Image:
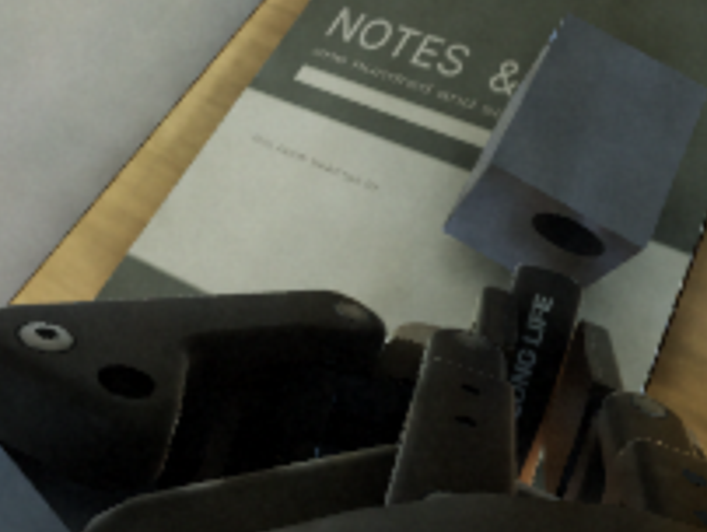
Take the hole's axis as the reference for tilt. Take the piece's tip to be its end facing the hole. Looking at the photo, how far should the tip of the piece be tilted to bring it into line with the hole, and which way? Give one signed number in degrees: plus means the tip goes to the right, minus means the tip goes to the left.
8°
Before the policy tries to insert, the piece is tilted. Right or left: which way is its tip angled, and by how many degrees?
Left, 8 degrees
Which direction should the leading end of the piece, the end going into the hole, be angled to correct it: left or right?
right
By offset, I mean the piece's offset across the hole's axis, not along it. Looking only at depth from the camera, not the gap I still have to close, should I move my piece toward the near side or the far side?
Toward the near side.
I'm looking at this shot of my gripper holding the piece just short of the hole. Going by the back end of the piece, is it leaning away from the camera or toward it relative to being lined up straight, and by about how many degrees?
Away from the camera, 10°
